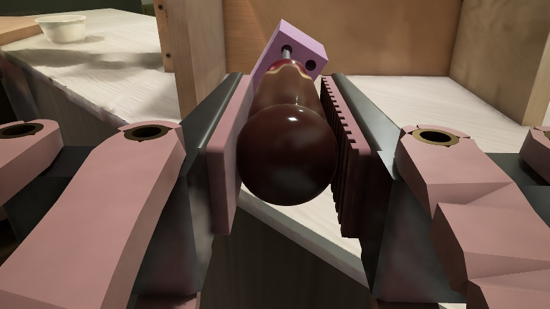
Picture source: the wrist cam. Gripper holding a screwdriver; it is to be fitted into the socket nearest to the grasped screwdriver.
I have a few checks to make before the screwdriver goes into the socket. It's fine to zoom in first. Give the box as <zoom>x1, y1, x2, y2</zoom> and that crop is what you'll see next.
<zoom>230, 10, 330, 110</zoom>
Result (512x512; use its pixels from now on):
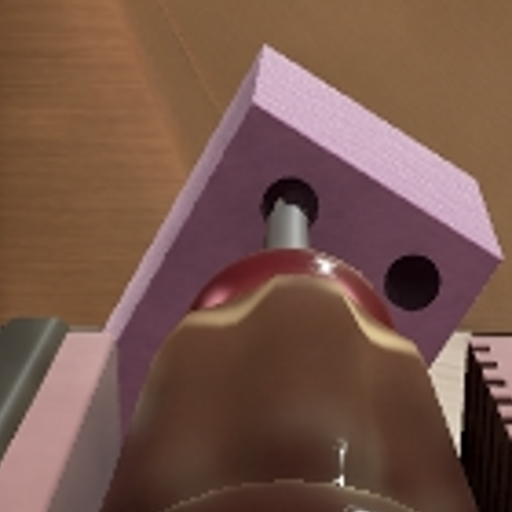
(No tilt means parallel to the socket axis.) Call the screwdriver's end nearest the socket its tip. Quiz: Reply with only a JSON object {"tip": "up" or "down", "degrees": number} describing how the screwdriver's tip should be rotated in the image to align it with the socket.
{"tip": "up", "degrees": 6}
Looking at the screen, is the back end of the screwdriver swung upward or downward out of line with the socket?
upward
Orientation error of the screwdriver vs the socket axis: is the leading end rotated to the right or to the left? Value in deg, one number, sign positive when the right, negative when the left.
-1
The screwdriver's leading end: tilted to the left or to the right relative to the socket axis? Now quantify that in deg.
1° left
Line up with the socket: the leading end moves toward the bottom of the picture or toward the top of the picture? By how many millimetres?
2 mm down
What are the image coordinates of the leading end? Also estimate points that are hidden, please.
(287, 217)
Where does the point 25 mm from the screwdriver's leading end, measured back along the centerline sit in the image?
(287, 241)
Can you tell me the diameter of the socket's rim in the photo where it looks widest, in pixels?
59
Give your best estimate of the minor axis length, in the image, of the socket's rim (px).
57
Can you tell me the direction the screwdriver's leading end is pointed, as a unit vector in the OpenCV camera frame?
[0.03, -0.41, 0.91]
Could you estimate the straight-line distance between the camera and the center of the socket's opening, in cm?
27.2 cm
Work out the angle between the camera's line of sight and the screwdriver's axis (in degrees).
7
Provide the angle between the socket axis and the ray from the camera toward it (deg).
13
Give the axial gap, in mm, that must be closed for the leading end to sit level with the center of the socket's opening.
Can't tell exactly from nearly end-on: about 0 to 24 mm. A look from the side would help.
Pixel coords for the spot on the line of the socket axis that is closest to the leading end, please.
(288, 231)
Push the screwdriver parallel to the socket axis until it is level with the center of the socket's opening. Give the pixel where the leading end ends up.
(288, 194)
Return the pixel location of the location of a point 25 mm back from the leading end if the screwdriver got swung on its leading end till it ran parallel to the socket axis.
(283, 263)
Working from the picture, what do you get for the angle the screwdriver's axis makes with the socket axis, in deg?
6
